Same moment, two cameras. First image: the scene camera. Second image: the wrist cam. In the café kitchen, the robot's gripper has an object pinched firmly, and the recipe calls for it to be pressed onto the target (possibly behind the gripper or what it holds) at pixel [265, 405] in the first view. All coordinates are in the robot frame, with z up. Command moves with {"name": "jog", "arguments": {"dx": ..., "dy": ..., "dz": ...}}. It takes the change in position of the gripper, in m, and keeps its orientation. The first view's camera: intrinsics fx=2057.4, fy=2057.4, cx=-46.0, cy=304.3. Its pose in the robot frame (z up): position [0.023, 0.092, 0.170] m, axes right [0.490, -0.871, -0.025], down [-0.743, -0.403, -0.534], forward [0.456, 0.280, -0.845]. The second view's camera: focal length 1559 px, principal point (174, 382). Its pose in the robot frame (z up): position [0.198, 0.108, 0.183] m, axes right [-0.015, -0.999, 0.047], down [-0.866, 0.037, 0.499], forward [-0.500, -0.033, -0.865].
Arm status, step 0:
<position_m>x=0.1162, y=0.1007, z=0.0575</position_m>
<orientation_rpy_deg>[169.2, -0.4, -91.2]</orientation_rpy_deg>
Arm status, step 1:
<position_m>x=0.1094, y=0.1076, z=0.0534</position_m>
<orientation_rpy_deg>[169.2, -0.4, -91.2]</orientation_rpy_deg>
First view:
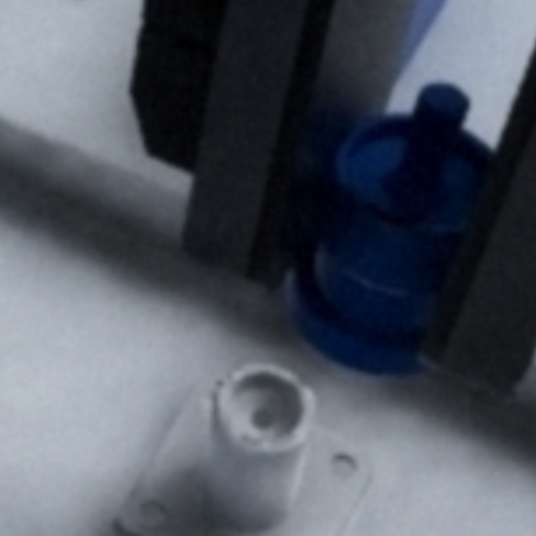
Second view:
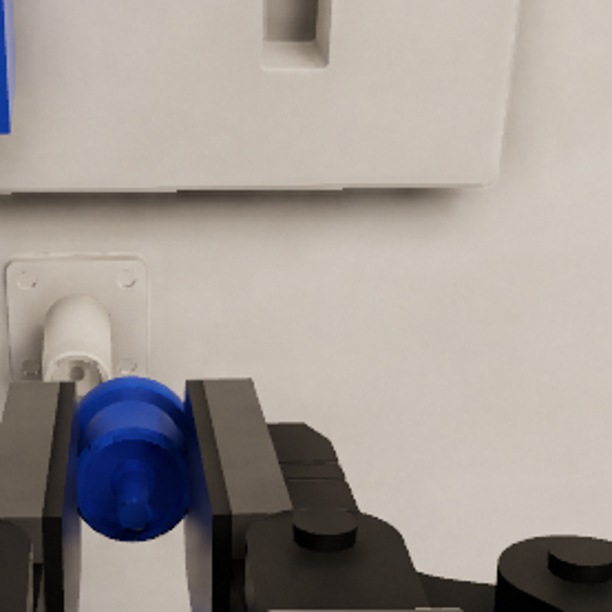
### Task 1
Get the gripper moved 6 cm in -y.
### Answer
{"name": "jog", "arguments": {"dx": 0.0000, "dy": -0.0600, "dz": 0.0000}}
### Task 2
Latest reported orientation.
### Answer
[169.2, -0.4, -91.2]
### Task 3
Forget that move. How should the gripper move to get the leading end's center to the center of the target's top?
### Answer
{"name": "jog", "arguments": {"dx": -0.0025, "dy": 0.0061, "dz": -0.0158}}
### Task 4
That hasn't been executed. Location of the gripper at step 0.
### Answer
x=0.1162, y=0.1007, z=0.0575
